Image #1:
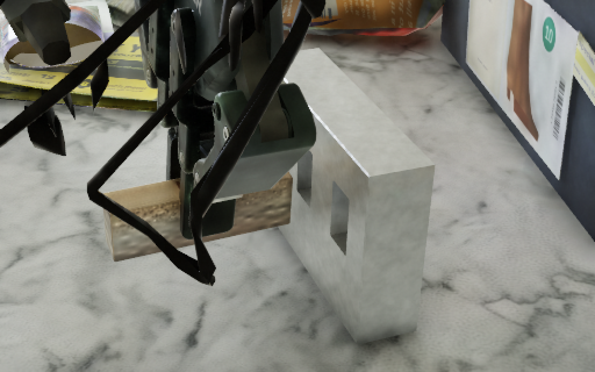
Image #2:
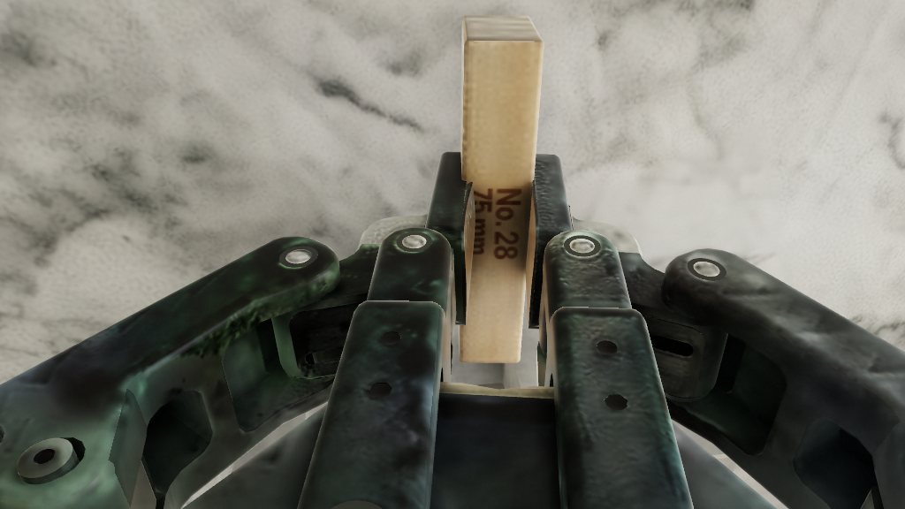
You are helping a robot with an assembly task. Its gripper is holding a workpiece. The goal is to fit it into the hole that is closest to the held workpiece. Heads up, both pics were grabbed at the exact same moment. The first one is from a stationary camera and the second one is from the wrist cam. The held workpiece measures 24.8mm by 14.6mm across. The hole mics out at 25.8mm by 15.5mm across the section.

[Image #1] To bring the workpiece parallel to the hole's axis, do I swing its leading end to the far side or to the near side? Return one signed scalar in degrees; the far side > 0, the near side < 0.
+1
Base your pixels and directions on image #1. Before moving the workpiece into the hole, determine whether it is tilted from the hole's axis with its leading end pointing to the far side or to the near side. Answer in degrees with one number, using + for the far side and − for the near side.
-1
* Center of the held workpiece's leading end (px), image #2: [486, 332]
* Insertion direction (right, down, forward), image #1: [0.93, -0.17, 0.33]
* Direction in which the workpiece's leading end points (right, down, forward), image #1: [0.93, -0.19, 0.32]
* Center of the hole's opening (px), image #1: [304, 172]
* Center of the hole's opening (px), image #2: [486, 377]
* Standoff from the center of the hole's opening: 7.5 mm
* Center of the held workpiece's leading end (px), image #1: [285, 191]
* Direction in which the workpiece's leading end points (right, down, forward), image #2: [-0.01, 0.86, 0.50]
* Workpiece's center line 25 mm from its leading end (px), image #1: [228, 202]
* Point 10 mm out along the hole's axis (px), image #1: [281, 176]
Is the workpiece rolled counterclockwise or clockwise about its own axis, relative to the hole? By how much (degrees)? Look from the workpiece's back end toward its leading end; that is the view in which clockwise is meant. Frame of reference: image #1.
8° clockwise
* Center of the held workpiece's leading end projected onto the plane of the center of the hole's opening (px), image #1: [302, 187]
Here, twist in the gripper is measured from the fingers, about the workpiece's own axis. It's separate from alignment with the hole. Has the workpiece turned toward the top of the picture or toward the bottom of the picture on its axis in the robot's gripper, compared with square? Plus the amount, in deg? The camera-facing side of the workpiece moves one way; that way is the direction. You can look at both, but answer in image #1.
4° up
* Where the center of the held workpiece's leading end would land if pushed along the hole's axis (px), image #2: [485, 355]
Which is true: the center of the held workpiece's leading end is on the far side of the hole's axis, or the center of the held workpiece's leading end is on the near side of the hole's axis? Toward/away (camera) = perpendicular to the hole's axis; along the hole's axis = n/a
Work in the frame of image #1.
Far side
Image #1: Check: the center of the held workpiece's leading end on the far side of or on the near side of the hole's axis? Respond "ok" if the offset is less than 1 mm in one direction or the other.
Far side
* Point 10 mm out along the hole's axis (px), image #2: [488, 345]
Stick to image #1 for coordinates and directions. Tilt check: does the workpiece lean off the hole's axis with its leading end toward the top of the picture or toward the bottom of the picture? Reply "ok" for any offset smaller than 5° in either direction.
ok
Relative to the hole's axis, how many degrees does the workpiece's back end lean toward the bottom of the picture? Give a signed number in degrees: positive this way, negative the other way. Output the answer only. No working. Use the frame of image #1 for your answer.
+1
